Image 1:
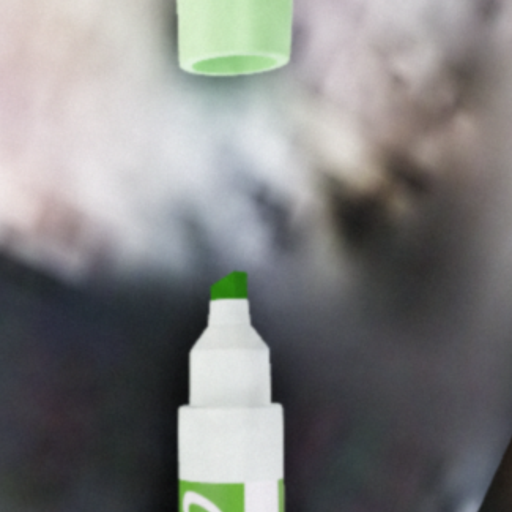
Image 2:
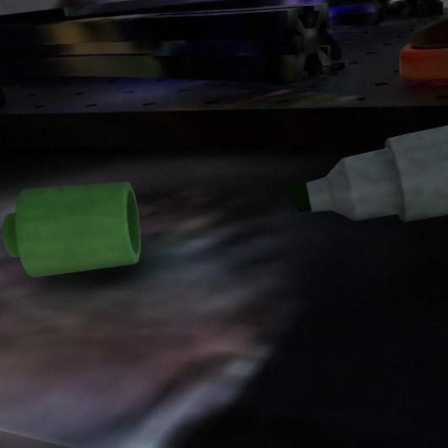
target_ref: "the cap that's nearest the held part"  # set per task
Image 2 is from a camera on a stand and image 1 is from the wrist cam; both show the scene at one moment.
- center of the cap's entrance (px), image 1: [234, 64]
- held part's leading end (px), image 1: [231, 272]
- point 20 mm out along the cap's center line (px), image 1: [232, 196]
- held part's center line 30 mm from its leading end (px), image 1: [233, 456]
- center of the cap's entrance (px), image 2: [133, 222]
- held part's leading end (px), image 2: [286, 199]
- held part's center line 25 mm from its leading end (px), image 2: [411, 174]
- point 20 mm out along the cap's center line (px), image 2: [228, 212]
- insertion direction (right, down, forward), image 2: [-0.99, 0.11, 0.09]
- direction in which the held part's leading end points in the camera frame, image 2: [-0.97, 0.20, 0.15]
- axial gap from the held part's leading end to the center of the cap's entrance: 32 mm
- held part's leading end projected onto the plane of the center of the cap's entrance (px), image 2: [131, 215]
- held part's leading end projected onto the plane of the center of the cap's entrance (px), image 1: [233, 61]

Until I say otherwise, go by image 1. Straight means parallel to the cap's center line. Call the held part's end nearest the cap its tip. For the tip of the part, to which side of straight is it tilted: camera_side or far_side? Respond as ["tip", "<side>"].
["tip", "far_side"]

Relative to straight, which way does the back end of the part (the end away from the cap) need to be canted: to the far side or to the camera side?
Far side

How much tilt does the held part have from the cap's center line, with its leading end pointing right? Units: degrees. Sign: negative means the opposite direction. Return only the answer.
-1

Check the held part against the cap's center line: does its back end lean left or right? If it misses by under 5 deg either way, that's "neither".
neither

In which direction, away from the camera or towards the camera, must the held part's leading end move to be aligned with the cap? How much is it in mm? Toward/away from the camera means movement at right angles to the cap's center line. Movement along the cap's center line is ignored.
away, 2 mm
